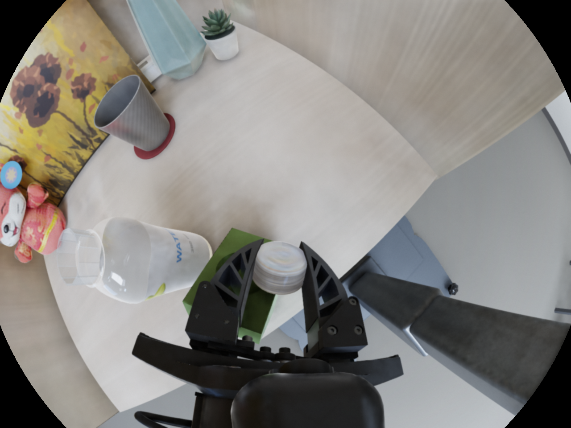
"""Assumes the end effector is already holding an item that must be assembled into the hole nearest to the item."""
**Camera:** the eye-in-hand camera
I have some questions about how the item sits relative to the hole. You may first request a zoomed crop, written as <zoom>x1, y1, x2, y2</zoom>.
<zoom>190, 190, 370, 370</zoom>
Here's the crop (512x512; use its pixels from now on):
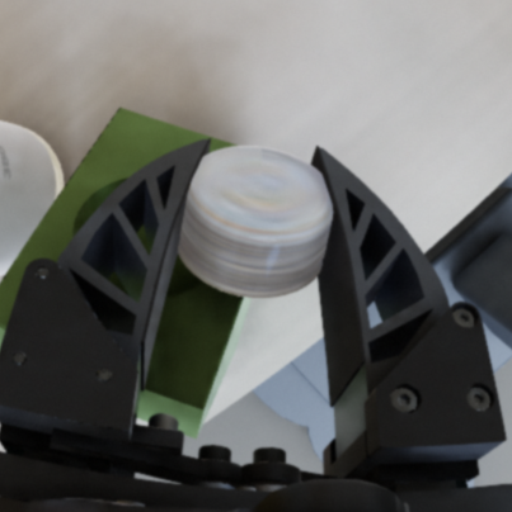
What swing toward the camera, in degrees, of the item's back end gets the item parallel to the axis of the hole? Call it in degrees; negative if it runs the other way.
12
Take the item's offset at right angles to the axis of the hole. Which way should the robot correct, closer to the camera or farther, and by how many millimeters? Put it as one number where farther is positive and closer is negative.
+7 mm
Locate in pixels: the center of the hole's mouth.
[148, 232]
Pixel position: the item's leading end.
[250, 244]
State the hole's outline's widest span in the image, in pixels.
151
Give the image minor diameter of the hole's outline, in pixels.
121
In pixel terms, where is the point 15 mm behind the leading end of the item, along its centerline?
[258, 202]
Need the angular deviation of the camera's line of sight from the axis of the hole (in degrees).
36
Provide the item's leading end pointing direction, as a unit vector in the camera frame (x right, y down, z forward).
[-0.17, 0.90, 0.41]
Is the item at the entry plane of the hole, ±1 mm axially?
no
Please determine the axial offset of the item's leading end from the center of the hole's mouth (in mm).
11
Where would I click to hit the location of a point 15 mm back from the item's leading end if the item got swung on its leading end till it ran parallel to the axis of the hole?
[259, 210]
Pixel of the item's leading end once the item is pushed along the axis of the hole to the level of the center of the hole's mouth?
[244, 266]
